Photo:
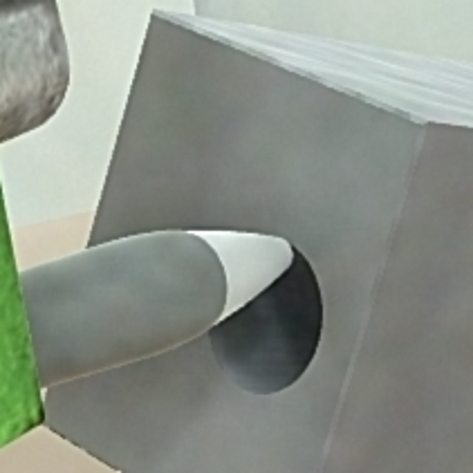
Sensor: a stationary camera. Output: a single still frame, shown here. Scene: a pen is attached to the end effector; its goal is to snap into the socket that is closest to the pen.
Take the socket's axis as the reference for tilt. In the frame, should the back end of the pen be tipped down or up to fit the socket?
up

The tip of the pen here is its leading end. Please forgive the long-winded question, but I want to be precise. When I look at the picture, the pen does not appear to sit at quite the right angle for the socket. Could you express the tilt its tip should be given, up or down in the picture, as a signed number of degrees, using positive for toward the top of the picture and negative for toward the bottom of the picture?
-12°

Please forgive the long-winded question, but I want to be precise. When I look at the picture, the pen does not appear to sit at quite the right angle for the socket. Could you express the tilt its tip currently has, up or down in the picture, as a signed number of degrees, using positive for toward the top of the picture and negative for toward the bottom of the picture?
+12°

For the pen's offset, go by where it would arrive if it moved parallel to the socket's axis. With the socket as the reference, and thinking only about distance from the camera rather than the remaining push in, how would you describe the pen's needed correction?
Further from the camera

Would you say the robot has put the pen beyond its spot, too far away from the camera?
No

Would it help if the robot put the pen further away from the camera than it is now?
Yes

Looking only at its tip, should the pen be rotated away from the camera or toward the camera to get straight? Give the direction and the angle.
Toward the camera, 9°

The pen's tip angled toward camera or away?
away

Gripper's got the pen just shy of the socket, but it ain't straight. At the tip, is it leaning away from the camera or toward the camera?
Away

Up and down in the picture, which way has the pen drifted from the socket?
Up

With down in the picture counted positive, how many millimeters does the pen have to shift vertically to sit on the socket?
6 mm
